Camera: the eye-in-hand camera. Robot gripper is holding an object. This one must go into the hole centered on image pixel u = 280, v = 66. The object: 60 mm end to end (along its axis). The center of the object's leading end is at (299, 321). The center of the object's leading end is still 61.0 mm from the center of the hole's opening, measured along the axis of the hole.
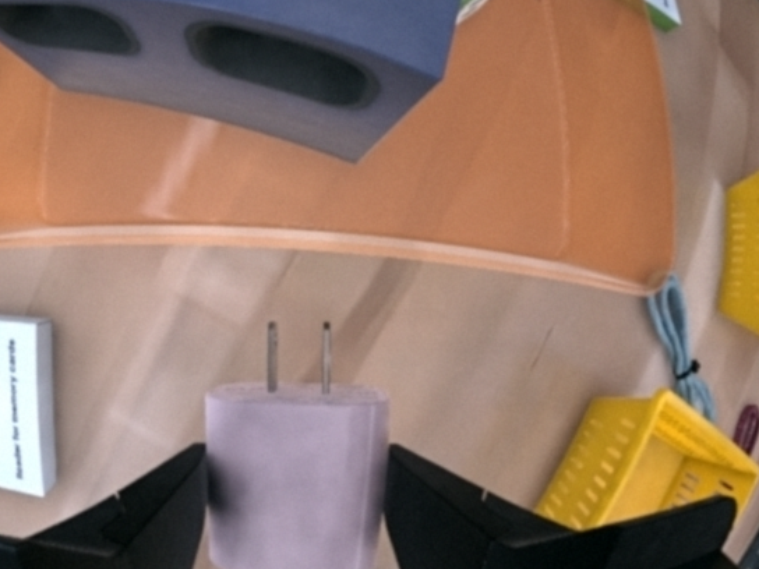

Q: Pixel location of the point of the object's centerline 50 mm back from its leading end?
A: (295, 520)
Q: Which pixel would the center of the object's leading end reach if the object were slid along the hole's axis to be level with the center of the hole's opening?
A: (375, 86)
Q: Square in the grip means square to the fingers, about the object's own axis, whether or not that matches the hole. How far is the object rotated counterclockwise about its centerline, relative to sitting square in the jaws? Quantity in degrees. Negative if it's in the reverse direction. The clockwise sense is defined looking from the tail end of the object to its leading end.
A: +10
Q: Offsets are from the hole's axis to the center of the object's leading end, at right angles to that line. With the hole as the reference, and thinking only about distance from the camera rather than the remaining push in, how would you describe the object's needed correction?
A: Further from the camera
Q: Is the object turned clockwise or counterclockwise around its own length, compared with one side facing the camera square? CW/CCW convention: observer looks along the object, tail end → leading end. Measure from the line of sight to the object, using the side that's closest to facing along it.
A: Counterclockwise
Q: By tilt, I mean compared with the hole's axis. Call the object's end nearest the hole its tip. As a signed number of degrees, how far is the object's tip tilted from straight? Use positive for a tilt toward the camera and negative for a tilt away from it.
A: -7°
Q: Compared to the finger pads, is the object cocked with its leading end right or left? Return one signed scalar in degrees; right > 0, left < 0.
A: 0
